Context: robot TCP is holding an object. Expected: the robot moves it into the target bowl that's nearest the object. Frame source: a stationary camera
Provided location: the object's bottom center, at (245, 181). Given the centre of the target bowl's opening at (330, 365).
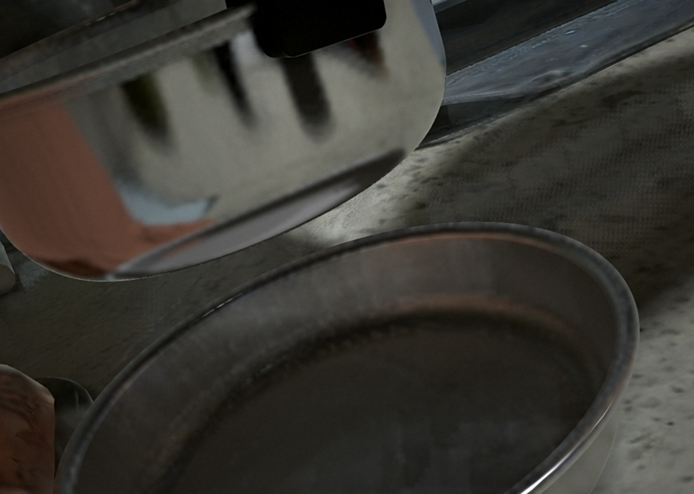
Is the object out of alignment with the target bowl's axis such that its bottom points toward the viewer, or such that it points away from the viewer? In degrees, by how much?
Toward, 1 deg

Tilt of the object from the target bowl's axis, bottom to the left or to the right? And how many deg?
0 deg

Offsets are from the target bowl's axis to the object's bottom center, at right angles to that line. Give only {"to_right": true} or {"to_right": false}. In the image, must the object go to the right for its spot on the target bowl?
{"to_right": true}

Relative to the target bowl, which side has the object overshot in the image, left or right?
Left

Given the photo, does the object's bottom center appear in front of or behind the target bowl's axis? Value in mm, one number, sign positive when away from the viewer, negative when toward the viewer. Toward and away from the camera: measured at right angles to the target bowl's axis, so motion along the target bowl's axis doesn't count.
21.6

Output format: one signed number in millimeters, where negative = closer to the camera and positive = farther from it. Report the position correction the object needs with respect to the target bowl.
-21.6

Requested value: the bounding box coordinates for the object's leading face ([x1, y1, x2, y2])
[59, 98, 435, 287]

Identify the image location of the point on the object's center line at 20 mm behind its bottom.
(211, 100)

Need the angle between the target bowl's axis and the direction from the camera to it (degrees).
61 deg

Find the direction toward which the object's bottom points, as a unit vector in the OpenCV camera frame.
[0.34, 0.86, 0.37]

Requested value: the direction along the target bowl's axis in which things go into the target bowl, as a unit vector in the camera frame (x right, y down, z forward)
[0.34, 0.86, 0.38]

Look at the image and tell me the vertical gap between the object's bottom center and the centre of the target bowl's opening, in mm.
40.8 mm

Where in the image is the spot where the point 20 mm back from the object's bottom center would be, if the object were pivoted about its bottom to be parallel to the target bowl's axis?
(211, 100)

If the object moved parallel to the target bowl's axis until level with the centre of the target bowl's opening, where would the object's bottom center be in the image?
(307, 328)

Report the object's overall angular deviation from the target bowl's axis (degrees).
1 deg
